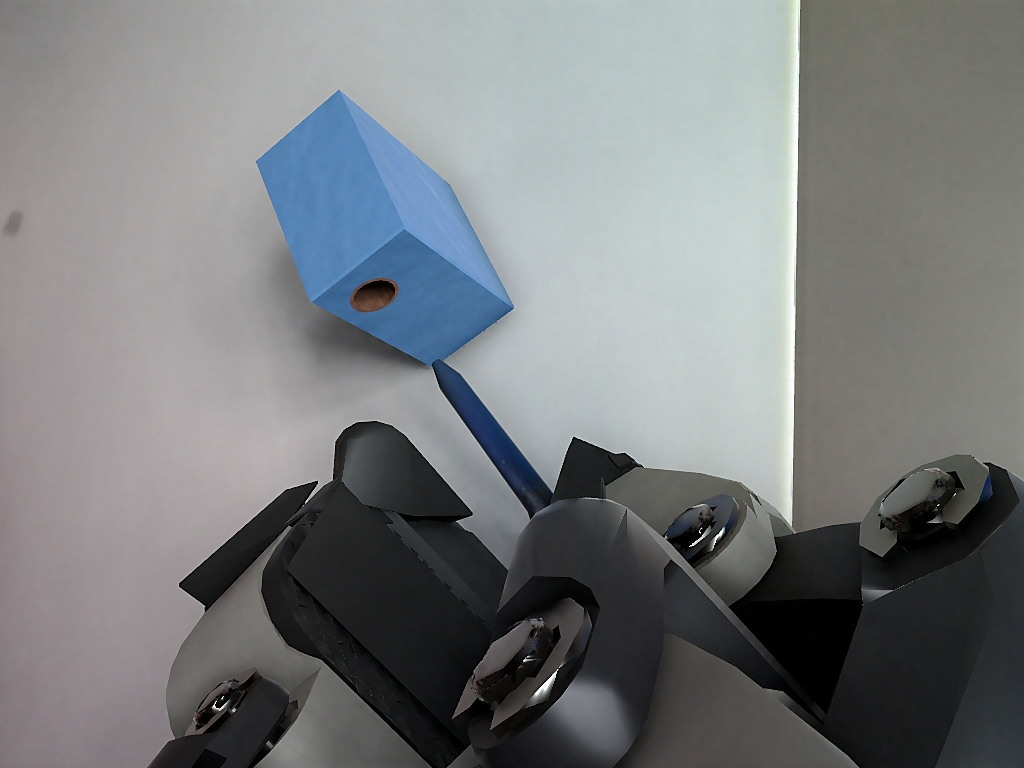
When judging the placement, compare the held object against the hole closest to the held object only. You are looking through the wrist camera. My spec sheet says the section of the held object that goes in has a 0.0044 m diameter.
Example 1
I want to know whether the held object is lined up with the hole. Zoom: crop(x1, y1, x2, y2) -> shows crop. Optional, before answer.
crop(260, 200, 580, 520)
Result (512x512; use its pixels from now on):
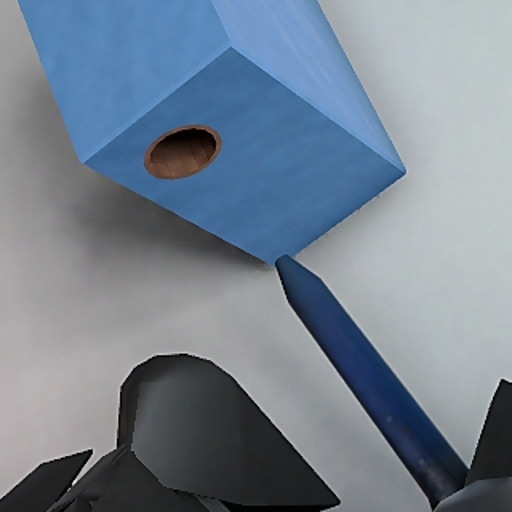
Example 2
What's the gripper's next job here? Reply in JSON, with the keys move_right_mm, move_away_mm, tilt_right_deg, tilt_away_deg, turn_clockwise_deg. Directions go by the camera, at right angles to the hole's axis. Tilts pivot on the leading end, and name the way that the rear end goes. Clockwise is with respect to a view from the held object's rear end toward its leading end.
{"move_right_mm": -4.6, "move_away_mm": 0.4, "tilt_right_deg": -12, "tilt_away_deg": -11, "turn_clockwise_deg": 0}
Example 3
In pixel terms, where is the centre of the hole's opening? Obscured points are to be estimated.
(183, 152)
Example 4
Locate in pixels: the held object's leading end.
(281, 259)
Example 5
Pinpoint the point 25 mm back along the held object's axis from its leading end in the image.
(435, 465)
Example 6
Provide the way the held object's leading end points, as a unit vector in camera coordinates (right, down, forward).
[-0.59, -0.76, 0.29]
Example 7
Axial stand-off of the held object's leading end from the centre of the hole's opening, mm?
17 mm
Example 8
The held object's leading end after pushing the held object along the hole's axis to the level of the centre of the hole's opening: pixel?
(223, 132)
